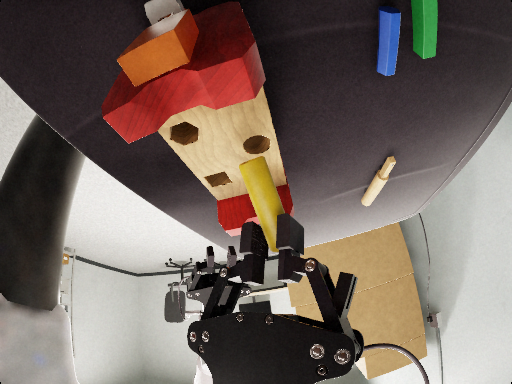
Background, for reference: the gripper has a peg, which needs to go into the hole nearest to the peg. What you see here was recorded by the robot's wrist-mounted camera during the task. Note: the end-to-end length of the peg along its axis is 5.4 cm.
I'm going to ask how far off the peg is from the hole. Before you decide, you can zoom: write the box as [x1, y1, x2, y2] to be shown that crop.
[160, 100, 310, 250]
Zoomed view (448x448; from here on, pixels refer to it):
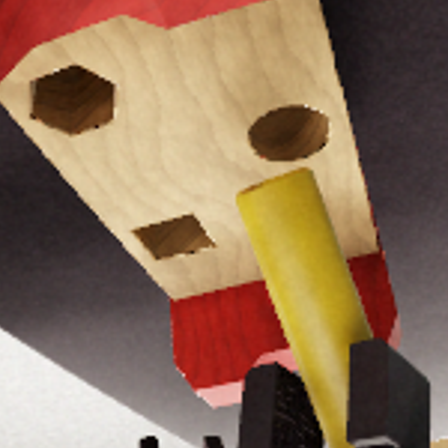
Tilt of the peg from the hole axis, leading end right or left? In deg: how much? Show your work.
Leading end at (271, 179)
30 mm back along its center line: (326, 328)
If it were straight, that would be at (294, 324)
The difference has a component of 31.0 px right
At about 5.65 px/mm, that's 31.0 / 5.65 = 5.5 mm
Its back end leans asin(5.5 / 30) = 11° that way, so its leading end points left
=> Left, 11°
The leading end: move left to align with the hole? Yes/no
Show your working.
Leading end at (271, 179), hole at (289, 135)
Gap along the axis ≈ 10.2 mm
Pushed straight in, it lands at (265, 138)
Its miss has a component of 24.8 px left
Scale that way ≈ 5.11 px/mm
Offset = 24.8 / 5.11 = 4.9 mm
=> No
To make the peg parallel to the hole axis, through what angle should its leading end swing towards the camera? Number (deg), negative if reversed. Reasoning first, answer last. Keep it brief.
If it were straight, the peg would be seen about 53° from end-on
It's seen about 88° from end-on
Its back end leans 88 - 53 = 35° away from the camera, so its leading end points towards the camera
=> -35
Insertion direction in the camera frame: [-0.14, -0.87, 0.48]
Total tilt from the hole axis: 36°
